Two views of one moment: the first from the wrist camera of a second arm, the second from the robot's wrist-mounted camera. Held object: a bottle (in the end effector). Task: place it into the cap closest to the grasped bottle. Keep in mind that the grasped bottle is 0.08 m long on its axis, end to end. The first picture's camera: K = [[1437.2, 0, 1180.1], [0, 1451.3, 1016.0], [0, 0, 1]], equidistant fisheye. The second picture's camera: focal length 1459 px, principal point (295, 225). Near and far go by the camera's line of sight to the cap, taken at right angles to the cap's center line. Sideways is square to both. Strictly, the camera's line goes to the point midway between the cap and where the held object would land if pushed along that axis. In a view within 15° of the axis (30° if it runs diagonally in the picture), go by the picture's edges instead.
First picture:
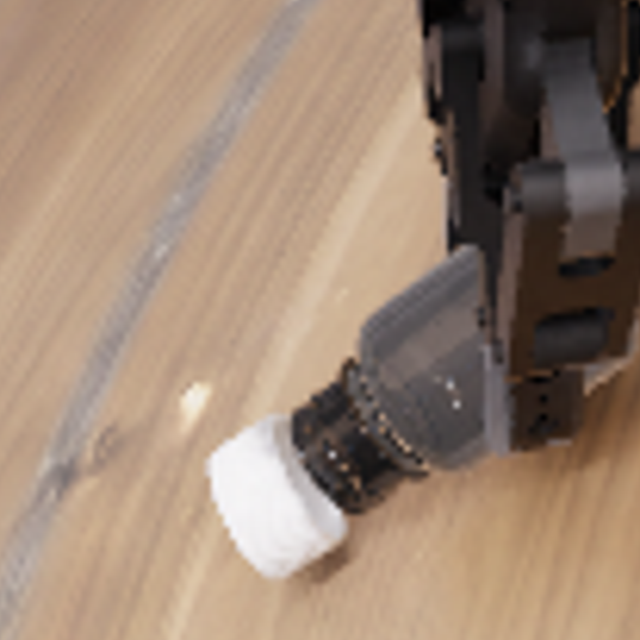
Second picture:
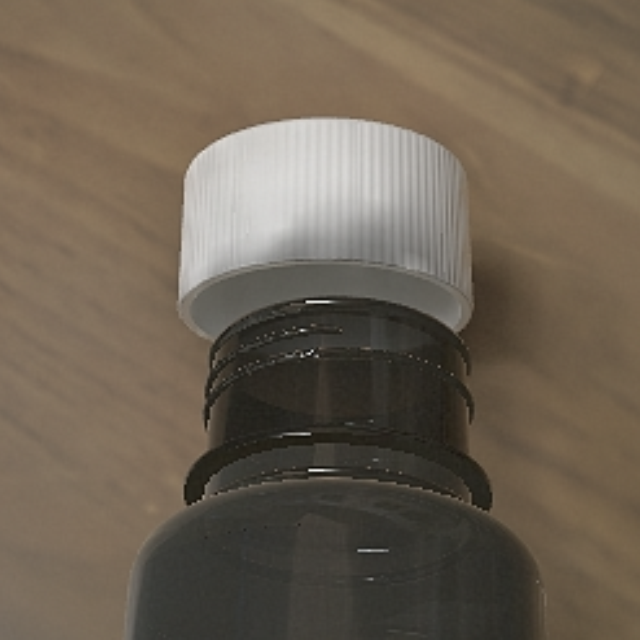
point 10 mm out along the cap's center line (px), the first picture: (342, 455)
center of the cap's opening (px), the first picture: (308, 476)
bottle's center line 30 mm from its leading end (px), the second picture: (336, 594)

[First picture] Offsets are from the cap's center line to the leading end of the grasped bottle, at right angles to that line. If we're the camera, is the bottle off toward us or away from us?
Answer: away from us

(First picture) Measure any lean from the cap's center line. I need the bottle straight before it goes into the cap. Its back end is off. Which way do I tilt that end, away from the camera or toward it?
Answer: Away from the camera.

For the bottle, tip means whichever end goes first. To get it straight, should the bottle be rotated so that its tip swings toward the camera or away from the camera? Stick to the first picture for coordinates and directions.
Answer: Toward the camera
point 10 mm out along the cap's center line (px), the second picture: (325, 391)
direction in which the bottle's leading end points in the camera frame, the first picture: [-0.88, 0.47, 0.08]

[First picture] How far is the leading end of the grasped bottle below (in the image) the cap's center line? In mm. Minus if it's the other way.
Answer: -0.1

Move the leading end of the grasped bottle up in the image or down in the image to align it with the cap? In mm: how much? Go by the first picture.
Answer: down, 0.1 mm
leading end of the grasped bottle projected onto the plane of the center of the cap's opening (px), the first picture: (310, 475)
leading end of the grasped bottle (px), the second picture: (339, 360)
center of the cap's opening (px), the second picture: (325, 314)
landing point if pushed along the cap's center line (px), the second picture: (339, 318)
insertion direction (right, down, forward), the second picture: [0.01, -0.91, 0.41]
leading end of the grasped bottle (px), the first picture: (329, 463)
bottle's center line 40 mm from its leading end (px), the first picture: (456, 366)

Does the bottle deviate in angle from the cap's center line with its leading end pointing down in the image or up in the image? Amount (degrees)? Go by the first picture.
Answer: down, 7 degrees

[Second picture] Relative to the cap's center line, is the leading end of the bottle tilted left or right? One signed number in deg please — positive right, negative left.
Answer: 1

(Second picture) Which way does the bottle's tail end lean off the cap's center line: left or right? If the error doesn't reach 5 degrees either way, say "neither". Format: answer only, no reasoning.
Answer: neither
